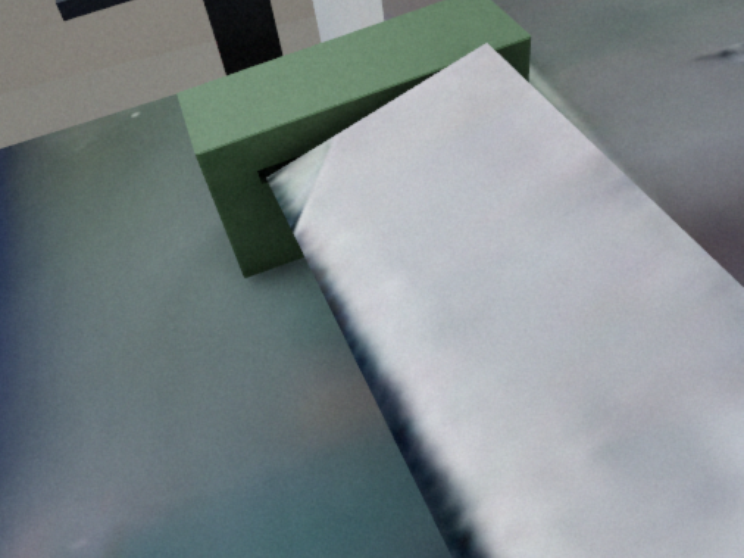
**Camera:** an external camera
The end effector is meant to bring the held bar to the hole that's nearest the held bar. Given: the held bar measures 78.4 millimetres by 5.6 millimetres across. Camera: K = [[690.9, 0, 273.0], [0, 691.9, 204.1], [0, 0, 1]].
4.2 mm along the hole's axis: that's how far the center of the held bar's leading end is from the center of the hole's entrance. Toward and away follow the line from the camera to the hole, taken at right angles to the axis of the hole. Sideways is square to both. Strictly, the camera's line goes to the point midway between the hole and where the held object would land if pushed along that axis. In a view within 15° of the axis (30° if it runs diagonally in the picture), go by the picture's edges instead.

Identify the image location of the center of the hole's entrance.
[374, 137]
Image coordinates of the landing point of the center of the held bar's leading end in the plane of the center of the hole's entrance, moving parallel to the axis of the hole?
[372, 109]
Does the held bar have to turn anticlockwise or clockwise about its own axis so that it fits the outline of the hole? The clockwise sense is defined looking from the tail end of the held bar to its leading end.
clockwise
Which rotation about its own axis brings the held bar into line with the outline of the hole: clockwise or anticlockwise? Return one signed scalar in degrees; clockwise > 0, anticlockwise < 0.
+14
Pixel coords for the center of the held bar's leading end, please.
[377, 117]
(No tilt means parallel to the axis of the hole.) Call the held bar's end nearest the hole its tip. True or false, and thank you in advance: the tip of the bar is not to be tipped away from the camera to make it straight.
False
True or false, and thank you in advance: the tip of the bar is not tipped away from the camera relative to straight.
True
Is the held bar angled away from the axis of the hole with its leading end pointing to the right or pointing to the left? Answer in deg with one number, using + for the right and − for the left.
-2
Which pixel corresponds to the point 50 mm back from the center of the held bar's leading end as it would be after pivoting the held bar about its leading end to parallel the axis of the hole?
[448, 225]
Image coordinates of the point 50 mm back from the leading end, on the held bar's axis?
[457, 227]
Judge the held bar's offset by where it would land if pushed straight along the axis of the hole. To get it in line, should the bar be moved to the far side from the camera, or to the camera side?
To the far side from the camera, 11 mm.
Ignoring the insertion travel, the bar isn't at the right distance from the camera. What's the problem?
It's too close to the camera.
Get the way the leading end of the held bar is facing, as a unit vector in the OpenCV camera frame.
[-0.32, -0.66, 0.68]
